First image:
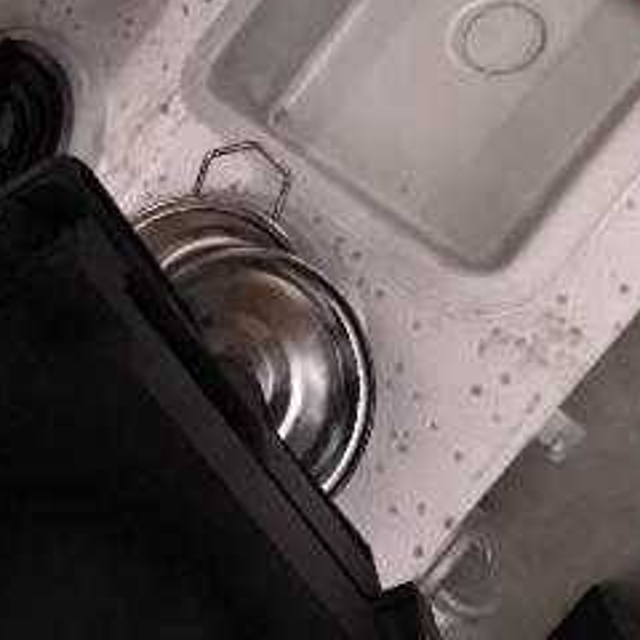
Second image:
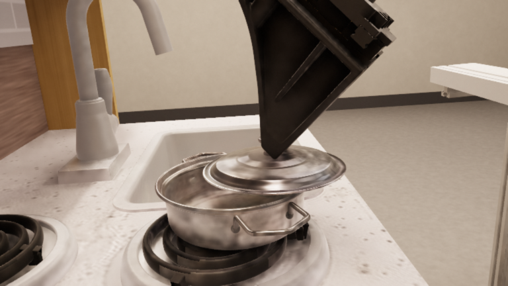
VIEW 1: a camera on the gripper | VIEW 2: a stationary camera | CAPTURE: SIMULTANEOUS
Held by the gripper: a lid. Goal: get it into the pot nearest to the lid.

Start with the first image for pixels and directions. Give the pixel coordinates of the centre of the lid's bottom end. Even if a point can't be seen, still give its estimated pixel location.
(232, 381)
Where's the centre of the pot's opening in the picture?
(183, 331)
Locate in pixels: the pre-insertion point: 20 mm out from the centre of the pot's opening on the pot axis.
(156, 327)
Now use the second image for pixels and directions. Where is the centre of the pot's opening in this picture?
(234, 175)
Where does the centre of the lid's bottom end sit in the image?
(273, 168)
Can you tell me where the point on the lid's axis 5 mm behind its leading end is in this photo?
(273, 160)
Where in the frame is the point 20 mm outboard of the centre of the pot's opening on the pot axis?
(232, 146)
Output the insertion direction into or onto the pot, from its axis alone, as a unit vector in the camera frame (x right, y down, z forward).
[0.05, 0.96, 0.28]
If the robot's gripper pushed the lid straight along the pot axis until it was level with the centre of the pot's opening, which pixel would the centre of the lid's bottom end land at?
(274, 172)
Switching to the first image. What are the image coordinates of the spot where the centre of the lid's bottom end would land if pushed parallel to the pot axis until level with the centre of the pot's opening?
(236, 381)
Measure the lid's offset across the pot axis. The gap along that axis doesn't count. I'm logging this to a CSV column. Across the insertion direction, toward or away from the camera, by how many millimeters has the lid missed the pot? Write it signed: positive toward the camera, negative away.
21.2
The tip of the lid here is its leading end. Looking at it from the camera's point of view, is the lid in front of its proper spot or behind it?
front
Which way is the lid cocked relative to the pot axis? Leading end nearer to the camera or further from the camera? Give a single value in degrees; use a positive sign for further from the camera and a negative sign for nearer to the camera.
1
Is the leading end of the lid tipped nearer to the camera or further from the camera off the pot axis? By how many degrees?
further, 1°
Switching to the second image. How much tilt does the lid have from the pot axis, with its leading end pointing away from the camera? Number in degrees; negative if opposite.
-1
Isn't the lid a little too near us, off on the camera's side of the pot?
No
